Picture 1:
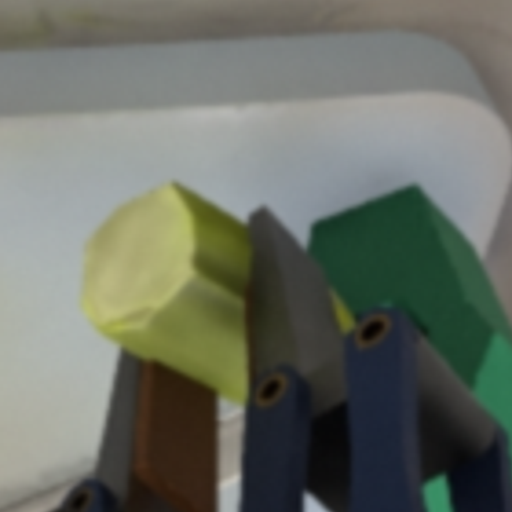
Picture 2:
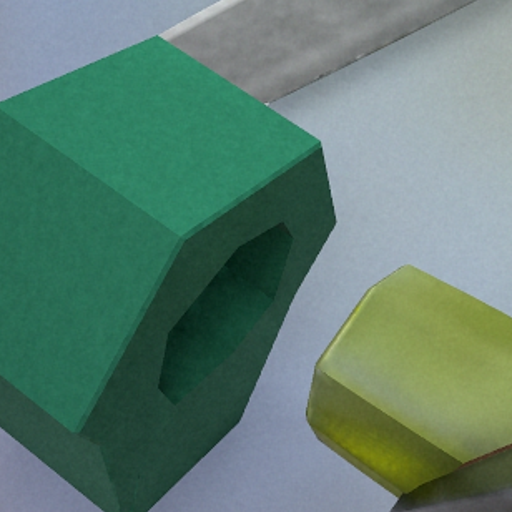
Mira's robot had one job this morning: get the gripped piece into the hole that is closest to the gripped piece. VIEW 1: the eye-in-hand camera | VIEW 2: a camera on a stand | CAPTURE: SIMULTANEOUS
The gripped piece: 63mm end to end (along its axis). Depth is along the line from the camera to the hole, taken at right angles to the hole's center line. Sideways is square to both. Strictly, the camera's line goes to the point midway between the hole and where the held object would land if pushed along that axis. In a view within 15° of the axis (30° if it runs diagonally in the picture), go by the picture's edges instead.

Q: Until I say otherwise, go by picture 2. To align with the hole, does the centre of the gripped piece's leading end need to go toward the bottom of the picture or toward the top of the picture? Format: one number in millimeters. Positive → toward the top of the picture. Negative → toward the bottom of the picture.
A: -8

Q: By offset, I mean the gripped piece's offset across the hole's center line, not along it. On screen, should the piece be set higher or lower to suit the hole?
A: lower

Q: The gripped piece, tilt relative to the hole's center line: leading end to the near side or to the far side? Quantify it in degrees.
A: 6° to the far side
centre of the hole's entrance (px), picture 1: [371, 367]
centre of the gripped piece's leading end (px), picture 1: [306, 357]
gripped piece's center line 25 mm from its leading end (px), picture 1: [247, 321]
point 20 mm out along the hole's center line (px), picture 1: [328, 333]
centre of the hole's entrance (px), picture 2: [228, 310]
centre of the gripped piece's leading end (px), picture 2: [358, 345]
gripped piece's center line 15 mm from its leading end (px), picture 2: [435, 394]
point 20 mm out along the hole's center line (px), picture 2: [324, 379]
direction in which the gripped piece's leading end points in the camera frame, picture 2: [-0.83, -0.47, 0.31]
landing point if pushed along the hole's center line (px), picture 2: [255, 272]
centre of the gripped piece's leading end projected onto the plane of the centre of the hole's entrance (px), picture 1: [353, 393]
